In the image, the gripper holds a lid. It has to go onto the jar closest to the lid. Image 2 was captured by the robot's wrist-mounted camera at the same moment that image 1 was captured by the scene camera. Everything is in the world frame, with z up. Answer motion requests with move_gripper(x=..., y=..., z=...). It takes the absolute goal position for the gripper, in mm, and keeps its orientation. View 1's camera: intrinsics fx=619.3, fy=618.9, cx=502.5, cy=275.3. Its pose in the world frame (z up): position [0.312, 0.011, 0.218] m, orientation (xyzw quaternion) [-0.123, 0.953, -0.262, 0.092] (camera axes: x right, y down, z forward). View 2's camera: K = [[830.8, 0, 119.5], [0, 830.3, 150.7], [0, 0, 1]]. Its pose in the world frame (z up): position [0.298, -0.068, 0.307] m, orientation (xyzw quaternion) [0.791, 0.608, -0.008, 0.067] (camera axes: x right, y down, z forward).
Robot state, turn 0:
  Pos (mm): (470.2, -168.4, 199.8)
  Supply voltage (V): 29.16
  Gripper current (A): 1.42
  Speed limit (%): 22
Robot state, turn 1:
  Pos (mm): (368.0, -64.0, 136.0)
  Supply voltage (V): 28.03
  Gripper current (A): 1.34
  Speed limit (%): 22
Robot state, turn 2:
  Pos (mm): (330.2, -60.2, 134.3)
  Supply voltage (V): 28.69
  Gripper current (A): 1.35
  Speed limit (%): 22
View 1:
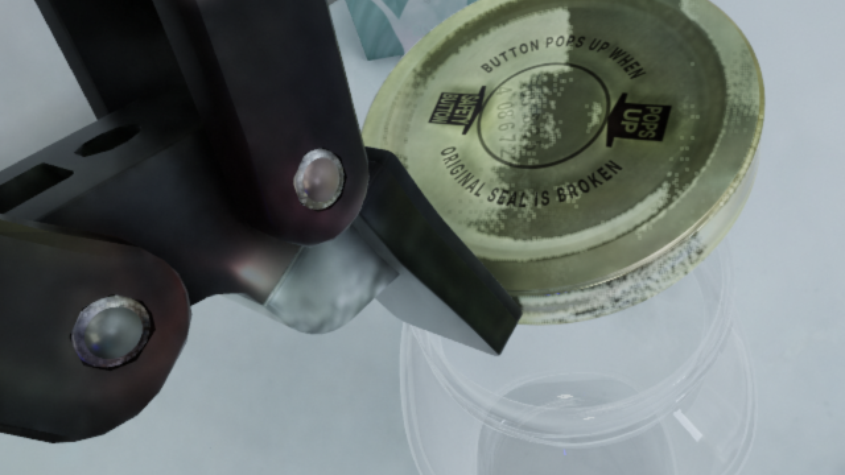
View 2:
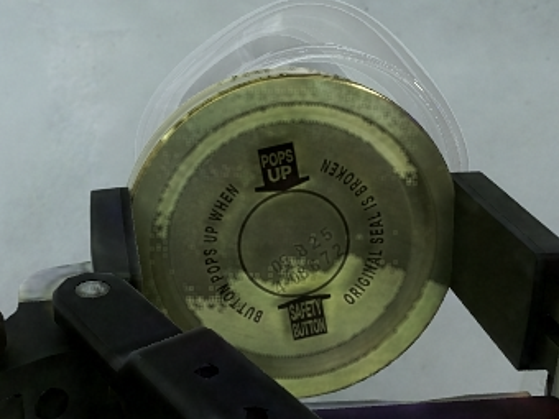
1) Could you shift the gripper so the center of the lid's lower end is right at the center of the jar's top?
move_gripper(x=326.2, y=-48.0, z=119.0)
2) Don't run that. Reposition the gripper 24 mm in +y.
move_gripper(x=330.2, y=-36.2, z=134.3)
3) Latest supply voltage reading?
28.69 V
